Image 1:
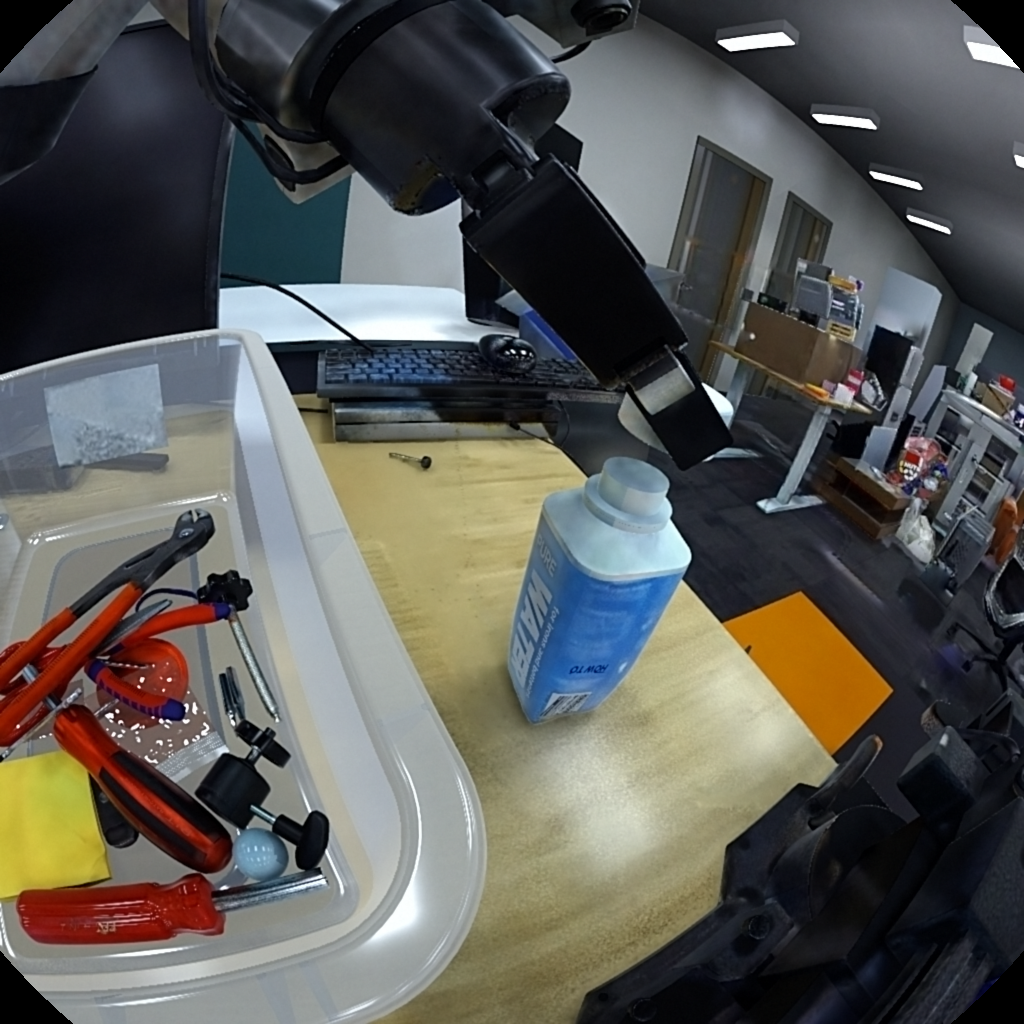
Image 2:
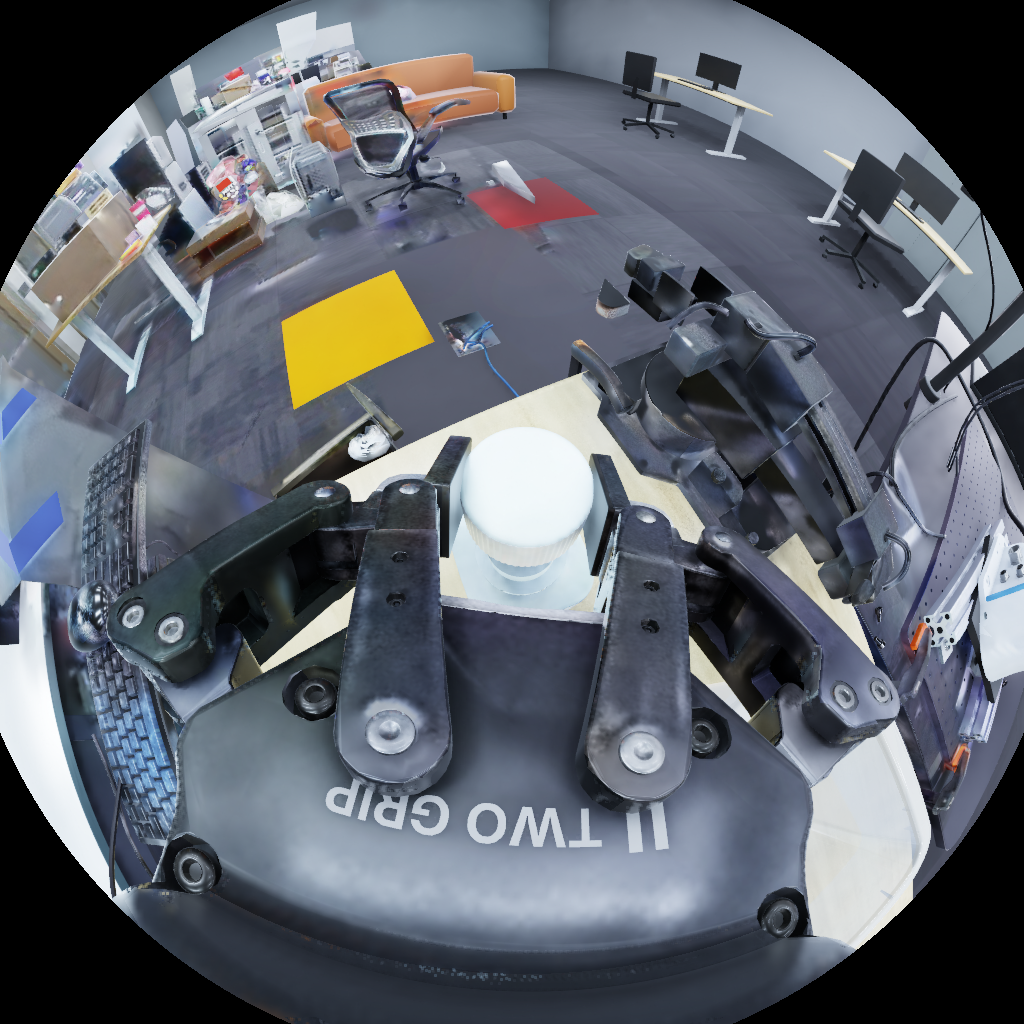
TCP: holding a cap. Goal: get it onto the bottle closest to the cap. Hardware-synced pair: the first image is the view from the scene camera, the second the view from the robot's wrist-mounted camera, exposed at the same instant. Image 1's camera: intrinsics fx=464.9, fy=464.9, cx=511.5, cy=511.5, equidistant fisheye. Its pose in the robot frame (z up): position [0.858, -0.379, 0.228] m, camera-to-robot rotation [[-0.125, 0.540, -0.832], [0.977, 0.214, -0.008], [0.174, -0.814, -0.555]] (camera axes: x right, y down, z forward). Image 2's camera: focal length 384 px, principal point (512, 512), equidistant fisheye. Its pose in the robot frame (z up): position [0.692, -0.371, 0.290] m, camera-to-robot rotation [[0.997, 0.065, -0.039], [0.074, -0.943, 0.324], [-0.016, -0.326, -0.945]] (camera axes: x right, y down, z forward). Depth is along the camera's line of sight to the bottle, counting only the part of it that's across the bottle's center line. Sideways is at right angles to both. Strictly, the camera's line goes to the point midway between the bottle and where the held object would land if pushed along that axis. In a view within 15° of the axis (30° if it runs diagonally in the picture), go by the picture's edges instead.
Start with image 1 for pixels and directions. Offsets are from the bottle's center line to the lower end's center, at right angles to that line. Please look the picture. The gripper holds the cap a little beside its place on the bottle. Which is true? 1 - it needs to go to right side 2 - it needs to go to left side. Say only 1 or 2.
2
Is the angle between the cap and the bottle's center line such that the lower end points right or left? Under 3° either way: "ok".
left
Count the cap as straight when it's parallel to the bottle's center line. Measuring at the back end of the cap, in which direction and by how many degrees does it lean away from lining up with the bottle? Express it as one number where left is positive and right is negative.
-4°
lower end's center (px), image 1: (666, 433)
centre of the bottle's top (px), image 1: (637, 473)
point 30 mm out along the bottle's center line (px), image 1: (660, 406)
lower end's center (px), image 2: (524, 508)
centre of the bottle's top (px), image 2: (521, 540)
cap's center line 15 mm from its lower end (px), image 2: (526, 489)
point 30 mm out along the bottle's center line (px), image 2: (522, 516)
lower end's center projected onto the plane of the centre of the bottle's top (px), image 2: (523, 526)
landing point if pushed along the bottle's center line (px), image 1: (650, 477)
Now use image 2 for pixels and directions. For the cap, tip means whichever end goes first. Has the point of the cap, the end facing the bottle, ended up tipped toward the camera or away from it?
Toward the camera
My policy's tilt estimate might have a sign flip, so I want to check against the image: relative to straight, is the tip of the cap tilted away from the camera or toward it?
The tip is tilted toward the camera.
